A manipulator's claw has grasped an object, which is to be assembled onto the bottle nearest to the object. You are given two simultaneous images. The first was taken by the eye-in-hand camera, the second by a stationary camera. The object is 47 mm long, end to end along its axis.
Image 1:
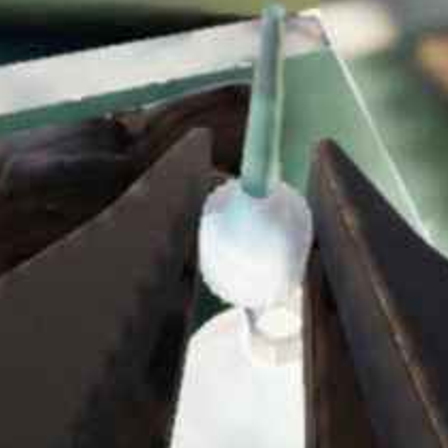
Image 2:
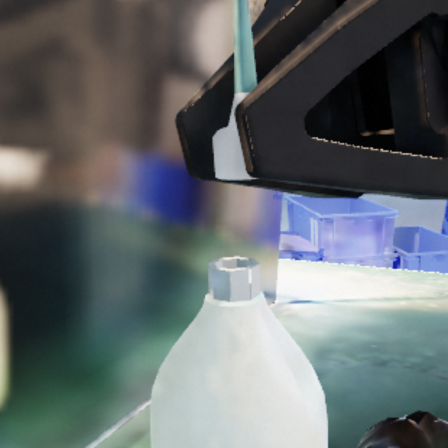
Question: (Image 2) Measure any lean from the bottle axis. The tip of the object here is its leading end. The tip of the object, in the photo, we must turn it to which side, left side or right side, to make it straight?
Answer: left
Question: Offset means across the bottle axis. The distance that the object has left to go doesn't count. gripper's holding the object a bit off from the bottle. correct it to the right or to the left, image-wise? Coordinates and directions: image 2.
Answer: to the left
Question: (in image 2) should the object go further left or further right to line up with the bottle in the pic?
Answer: further left
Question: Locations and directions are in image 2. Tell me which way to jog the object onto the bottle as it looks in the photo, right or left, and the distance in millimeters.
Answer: Left, 4.6 millimeters
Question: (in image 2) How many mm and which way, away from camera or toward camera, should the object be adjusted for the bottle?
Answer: 1.1 mm away from the camera.
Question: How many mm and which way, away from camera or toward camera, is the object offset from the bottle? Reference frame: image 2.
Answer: 1.1 mm toward the camera.
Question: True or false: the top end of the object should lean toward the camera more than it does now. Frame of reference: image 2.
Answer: True
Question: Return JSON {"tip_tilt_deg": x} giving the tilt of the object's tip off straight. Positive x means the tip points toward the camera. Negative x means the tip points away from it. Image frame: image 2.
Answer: {"tip_tilt_deg": 3}
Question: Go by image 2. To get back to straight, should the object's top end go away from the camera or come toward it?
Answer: Toward
